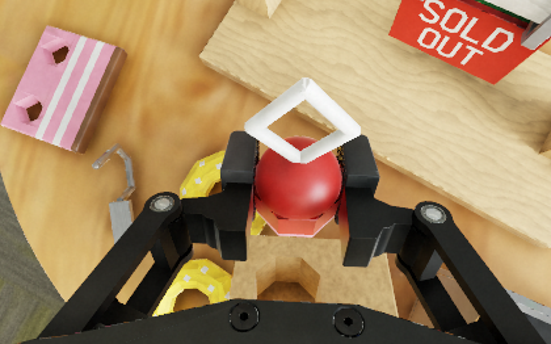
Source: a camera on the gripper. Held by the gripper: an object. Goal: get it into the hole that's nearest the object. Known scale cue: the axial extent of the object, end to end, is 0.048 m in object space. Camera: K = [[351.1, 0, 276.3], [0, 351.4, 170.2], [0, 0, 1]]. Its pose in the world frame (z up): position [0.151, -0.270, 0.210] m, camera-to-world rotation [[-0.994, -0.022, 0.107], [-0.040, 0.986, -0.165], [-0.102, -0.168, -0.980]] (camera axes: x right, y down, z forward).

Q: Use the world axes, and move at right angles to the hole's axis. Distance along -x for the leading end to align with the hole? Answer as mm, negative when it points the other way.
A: -0.5

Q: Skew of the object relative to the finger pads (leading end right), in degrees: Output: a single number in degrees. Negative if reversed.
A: 0

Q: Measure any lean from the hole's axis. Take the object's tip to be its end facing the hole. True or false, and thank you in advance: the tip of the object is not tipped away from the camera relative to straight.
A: False

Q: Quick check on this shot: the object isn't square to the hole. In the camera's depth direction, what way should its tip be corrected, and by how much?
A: Toward the camera, 16°

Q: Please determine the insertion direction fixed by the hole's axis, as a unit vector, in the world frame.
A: [0.08, 0.57, -0.82]

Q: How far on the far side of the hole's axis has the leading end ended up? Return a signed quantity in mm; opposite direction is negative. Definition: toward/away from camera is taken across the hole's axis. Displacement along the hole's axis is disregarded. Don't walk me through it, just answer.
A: 8.3

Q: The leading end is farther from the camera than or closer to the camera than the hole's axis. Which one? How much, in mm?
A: farther, 8.3 mm

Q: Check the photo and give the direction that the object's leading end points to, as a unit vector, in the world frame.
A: [0.07, 0.33, -0.94]

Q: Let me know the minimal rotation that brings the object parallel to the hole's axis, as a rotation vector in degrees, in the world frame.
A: [16, -1, 1]
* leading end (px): [296, 199]
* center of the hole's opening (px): [287, 286]
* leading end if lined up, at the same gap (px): [293, 223]
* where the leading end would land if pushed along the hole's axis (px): [290, 264]
